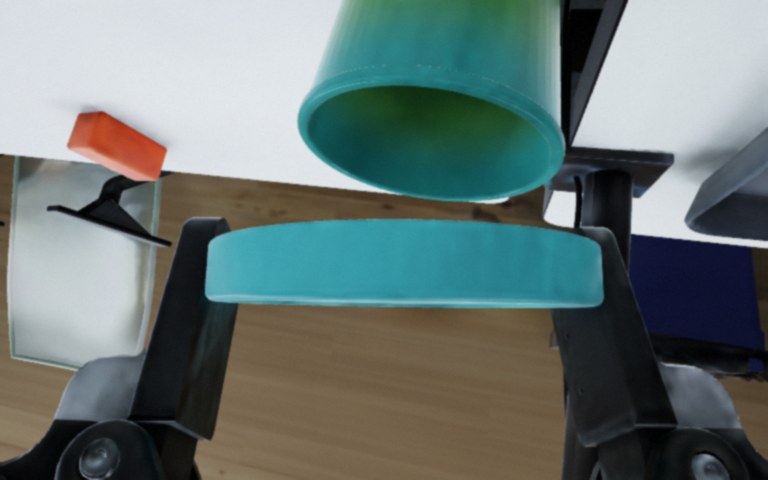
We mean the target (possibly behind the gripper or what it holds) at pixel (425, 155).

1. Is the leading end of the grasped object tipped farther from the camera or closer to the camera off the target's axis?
closer
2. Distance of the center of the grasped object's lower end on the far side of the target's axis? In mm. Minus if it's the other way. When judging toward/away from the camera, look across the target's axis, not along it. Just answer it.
-20.0
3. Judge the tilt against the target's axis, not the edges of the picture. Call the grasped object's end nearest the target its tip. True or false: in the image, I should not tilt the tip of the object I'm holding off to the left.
True
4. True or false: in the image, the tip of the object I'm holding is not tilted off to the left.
False
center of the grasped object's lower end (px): (401,254)
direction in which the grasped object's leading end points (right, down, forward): [0.02, -0.99, 0.15]
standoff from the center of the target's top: 30.8 mm
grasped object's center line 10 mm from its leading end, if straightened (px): (392,303)
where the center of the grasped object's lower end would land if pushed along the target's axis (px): (425,116)
